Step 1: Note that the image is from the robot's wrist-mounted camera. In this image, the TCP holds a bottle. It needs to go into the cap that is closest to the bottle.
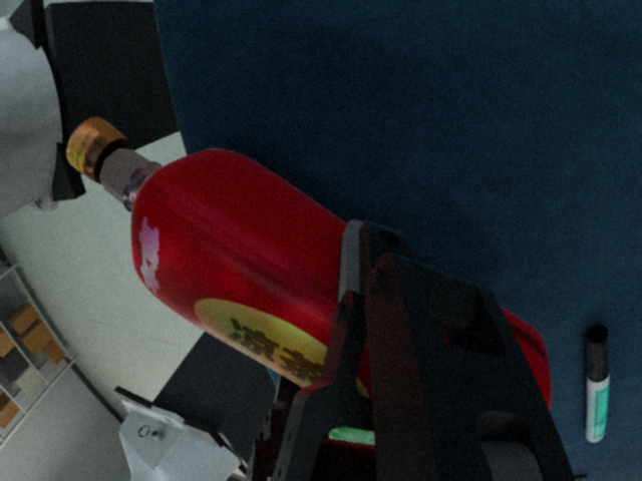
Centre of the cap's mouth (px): x=112, y=161
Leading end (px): x=118, y=169
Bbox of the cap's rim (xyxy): [94, 139, 130, 183]
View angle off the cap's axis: 55°
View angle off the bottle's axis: 46°
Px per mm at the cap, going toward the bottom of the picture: 1.9
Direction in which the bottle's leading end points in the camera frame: [-0.85, -0.51, 0.13]
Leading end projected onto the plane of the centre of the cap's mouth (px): x=110, y=163

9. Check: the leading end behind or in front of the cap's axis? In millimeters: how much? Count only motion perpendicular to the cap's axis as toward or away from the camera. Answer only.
0 mm

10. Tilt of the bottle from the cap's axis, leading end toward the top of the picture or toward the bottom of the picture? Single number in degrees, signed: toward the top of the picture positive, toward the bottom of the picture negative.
-1

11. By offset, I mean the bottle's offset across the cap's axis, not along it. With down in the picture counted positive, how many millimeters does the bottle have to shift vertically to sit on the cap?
-2 mm

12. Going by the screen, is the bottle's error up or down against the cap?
The error is down on the screen.

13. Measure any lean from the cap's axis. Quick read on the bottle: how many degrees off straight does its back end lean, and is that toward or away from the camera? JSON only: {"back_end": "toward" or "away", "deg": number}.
{"back_end": "toward", "deg": 10}

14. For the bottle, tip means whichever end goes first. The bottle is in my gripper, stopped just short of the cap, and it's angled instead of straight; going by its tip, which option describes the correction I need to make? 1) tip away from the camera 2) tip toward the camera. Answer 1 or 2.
2
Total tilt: 10°
